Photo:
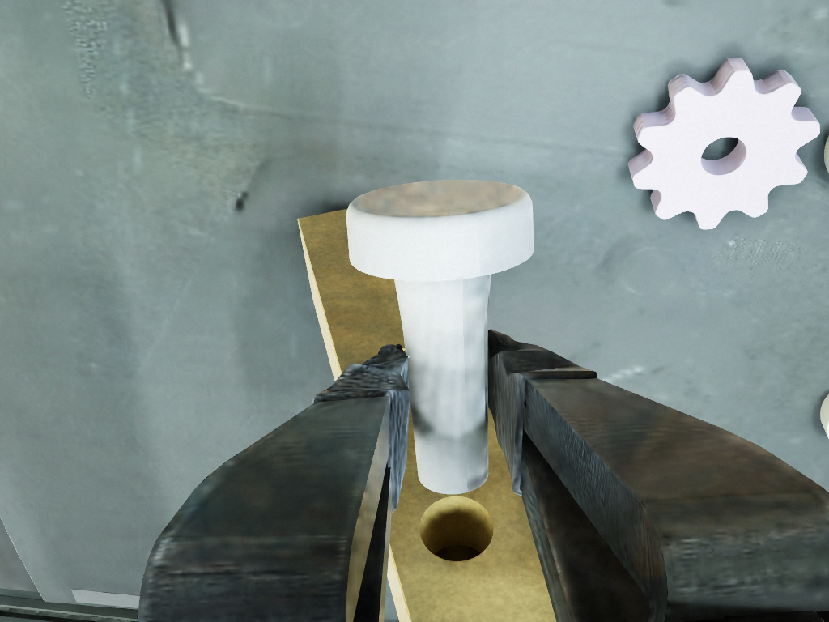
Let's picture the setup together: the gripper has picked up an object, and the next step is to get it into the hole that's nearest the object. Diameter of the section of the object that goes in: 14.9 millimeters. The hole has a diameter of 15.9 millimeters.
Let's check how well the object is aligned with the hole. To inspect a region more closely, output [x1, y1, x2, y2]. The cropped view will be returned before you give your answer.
[250, 152, 720, 622]
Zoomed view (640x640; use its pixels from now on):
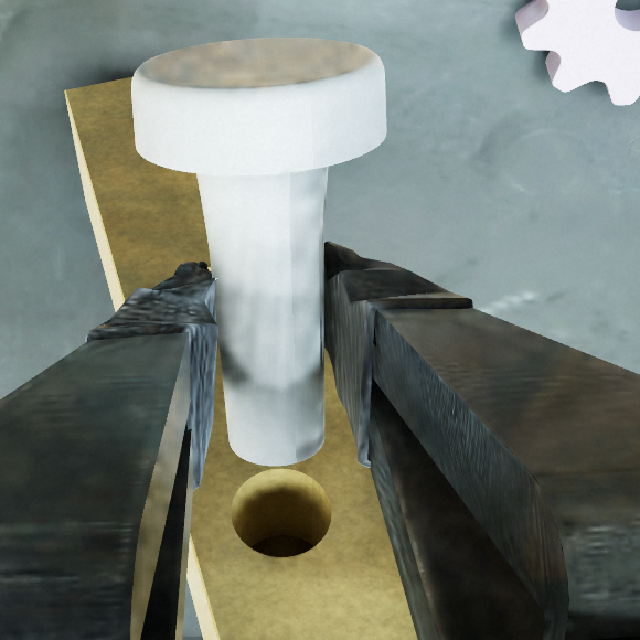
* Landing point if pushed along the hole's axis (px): [279, 513]
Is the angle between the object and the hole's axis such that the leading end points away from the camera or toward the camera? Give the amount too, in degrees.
21° toward
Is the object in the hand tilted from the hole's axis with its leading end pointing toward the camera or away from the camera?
Toward
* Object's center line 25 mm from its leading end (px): [268, 282]
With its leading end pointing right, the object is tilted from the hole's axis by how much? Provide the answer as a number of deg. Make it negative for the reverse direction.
1
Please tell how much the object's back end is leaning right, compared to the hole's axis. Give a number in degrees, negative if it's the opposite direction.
-1
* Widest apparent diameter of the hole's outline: 101 px
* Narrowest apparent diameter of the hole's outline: 88 px
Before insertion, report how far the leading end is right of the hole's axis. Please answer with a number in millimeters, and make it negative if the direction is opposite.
0
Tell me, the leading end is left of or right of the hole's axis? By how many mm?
0 mm
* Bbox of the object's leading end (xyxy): [228, 414, 324, 467]
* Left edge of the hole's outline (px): [230, 512]
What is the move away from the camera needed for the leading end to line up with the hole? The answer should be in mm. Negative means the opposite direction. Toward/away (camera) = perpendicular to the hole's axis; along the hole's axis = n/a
0
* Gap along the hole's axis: 19 mm
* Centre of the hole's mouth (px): [281, 511]
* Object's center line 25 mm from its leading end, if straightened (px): [272, 322]
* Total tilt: 21°
